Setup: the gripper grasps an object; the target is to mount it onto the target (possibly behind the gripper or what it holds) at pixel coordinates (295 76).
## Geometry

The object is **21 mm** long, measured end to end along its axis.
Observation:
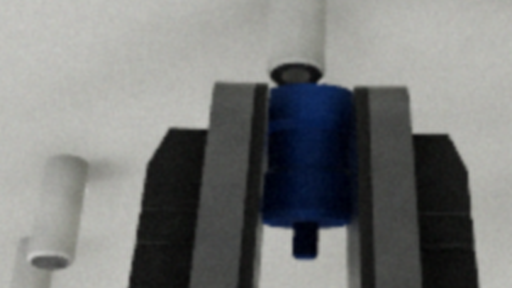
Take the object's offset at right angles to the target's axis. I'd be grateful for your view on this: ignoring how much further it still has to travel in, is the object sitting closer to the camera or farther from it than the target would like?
closer
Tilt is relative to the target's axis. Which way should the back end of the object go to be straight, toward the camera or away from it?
Toward the camera, by 14°.
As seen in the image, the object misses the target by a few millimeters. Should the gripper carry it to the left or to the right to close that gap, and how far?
To the left, 2 mm
